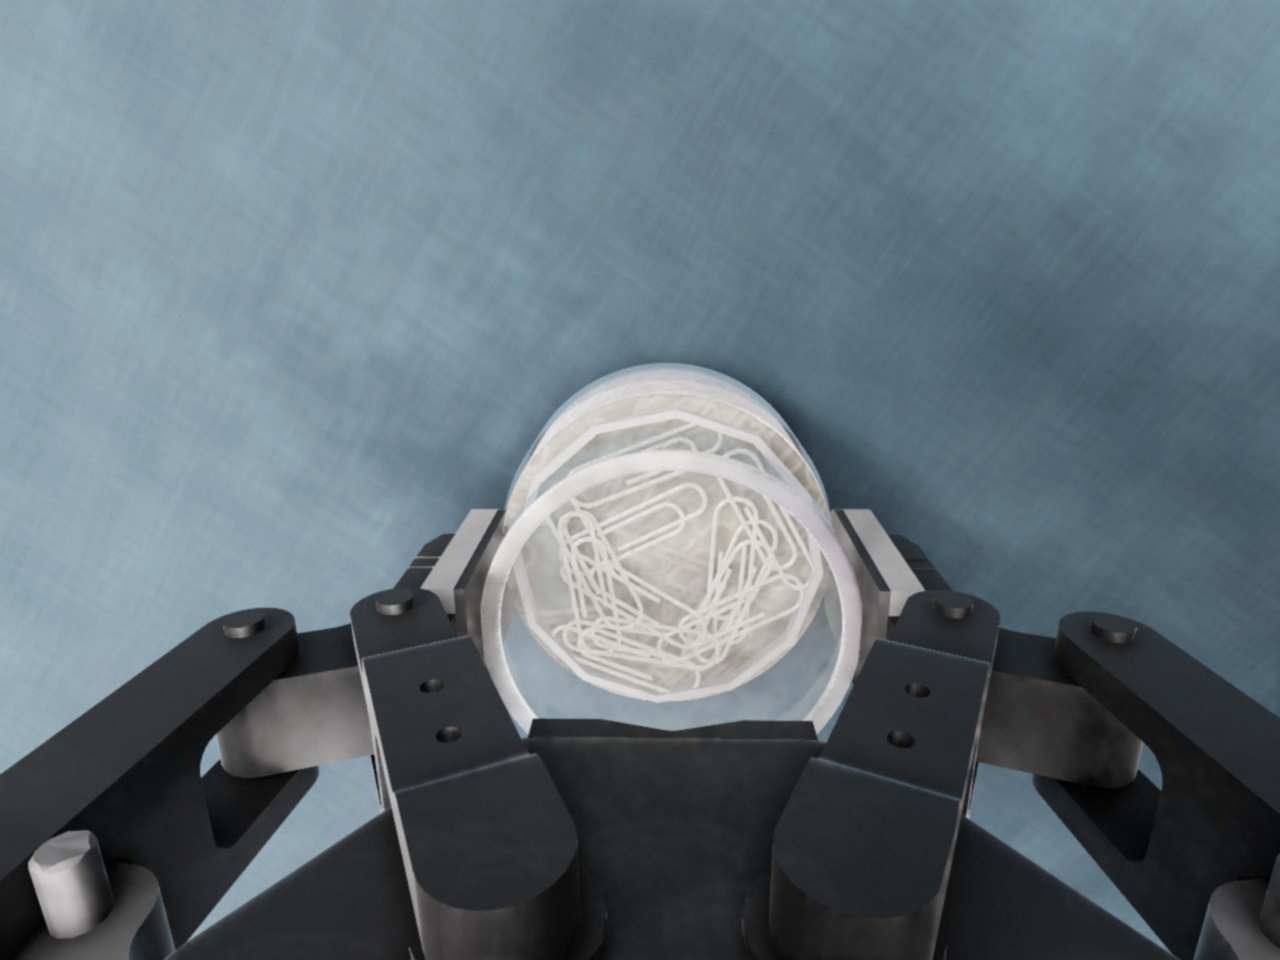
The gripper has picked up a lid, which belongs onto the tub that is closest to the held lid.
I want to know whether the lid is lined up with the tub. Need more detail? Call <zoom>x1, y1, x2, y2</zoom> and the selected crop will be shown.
<zoom>380, 280, 920, 820</zoom>
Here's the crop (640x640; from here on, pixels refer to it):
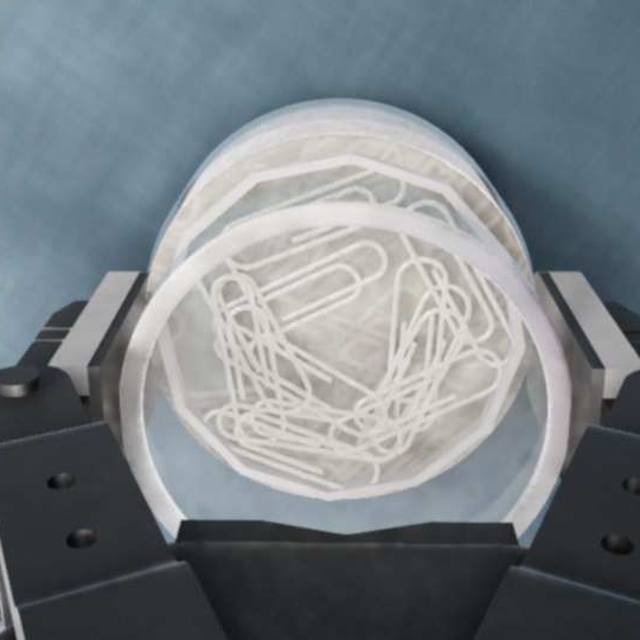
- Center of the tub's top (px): (339, 336)
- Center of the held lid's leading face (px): (343, 381)
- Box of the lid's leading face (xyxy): [137, 181, 553, 557]
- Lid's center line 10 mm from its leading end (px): (343, 414)
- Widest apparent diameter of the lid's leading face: 416 px
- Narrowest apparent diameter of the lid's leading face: 375 px
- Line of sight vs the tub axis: 22 deg
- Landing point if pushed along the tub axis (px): (343, 375)
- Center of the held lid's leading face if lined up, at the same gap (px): (339, 342)
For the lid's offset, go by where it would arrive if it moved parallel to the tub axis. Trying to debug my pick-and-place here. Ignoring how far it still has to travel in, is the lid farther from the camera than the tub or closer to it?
Farther
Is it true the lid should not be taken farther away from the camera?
Yes
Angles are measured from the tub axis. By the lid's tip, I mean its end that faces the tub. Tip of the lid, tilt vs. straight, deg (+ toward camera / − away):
2°
